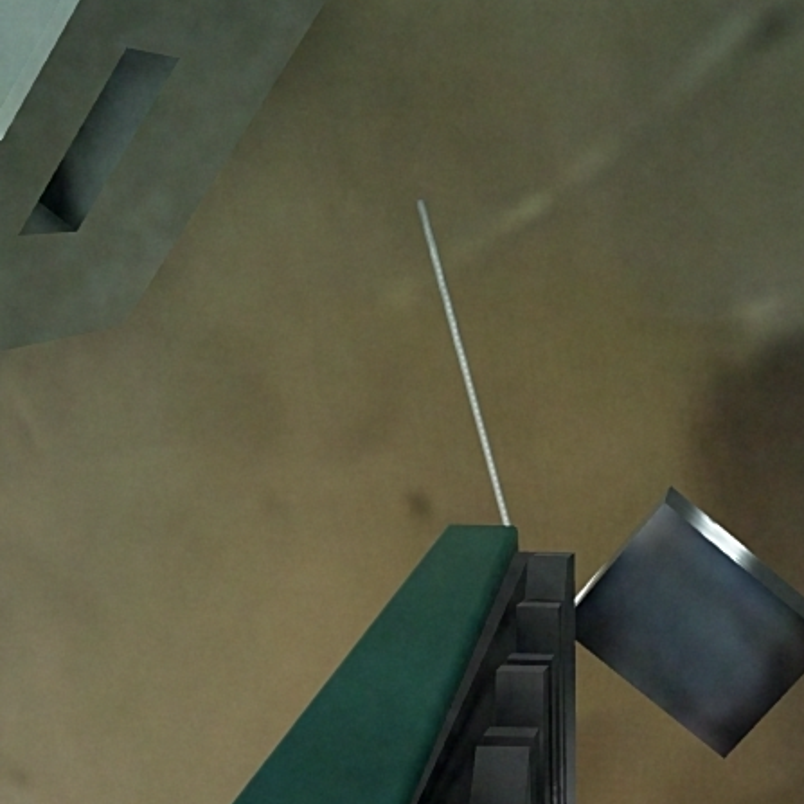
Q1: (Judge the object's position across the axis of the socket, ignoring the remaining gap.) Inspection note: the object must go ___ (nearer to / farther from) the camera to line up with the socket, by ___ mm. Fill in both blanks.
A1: Nearer to, 5 mm
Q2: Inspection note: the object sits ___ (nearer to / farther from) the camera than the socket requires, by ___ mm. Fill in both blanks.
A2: Farther from, 5 mm
